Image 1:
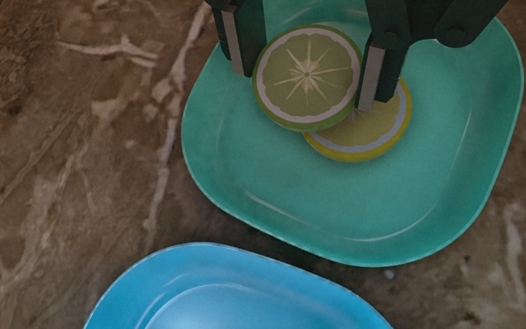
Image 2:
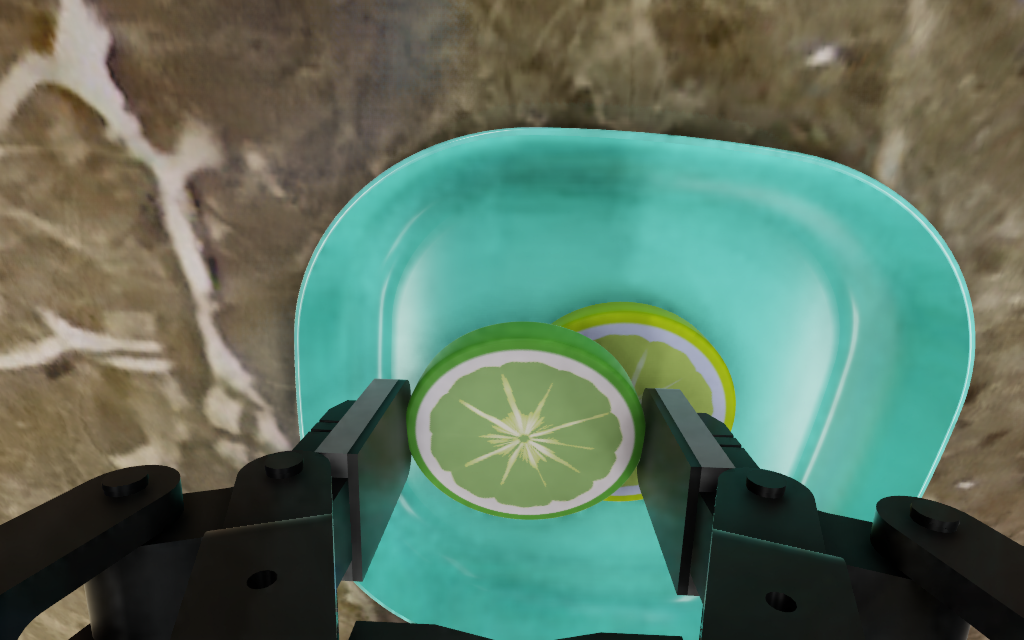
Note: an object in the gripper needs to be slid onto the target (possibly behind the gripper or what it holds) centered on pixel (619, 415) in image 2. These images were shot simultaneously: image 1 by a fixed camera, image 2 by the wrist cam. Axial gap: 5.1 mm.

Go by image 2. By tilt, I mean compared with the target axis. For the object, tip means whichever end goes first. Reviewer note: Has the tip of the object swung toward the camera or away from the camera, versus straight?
The tip has swung 6° toward the camera.
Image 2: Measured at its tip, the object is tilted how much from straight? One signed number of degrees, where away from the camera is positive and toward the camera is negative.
-6°
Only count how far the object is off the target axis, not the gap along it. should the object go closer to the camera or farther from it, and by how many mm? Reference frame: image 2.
farther from the camera, 4.5 mm
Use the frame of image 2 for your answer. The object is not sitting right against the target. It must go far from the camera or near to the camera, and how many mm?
Far from the camera, by 4.5 mm.
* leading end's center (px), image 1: (308, 82)
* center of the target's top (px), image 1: (351, 104)
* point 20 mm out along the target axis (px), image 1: (352, 80)
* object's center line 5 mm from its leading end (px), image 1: (307, 77)
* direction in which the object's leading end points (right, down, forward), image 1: [0.22, 0.25, 0.94]
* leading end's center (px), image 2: (525, 413)
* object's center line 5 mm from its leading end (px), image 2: (524, 428)
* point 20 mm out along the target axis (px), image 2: (628, 474)
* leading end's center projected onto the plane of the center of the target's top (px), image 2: (526, 400)
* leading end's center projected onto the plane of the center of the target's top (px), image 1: (309, 88)
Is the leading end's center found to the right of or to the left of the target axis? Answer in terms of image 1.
left
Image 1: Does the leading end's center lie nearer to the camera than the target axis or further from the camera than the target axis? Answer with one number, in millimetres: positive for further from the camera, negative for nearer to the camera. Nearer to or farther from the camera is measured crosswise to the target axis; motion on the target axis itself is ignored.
11.0
